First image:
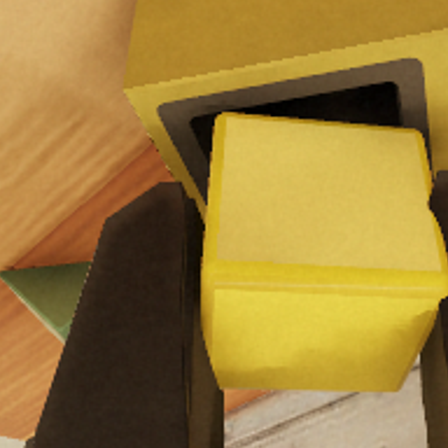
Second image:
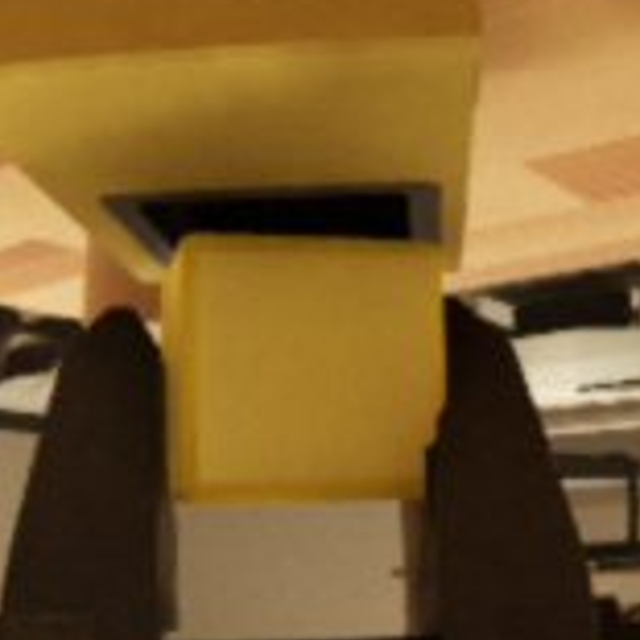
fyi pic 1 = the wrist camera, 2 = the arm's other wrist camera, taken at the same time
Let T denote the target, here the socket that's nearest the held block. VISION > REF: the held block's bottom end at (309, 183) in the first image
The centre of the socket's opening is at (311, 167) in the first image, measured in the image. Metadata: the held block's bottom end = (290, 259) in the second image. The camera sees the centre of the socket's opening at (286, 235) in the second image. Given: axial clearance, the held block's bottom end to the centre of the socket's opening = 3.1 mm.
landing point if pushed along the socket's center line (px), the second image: (290, 234)
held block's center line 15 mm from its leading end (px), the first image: (312, 259)
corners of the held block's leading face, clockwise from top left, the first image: (215, 105), (423, 124), (382, 244), (211, 234)

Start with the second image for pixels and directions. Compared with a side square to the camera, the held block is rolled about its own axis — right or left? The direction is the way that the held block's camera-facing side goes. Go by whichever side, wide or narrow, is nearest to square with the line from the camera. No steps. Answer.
right

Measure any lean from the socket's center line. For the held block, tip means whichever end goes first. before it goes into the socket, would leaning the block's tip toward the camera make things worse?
yes

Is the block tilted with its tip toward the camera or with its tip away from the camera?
It's tilted 3° with its tip toward the camera.

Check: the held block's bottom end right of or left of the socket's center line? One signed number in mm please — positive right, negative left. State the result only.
1
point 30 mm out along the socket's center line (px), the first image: (322, 334)
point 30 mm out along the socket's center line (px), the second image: (286, 479)
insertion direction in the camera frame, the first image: [-0.07, -0.81, 0.58]

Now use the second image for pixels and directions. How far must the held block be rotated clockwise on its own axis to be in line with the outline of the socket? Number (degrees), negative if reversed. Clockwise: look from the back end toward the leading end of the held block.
-19

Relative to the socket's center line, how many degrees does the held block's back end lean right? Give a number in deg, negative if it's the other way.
1
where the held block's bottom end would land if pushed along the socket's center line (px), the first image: (308, 168)

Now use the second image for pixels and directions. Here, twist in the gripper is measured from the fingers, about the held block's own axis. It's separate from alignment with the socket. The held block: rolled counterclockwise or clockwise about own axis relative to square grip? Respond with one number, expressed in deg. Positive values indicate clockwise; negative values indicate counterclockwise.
10

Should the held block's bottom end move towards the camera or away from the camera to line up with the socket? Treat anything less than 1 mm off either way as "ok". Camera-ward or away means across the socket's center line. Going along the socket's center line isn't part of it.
ok
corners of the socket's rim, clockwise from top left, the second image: (133, 204), (407, 192), (413, 262), (191, 269)
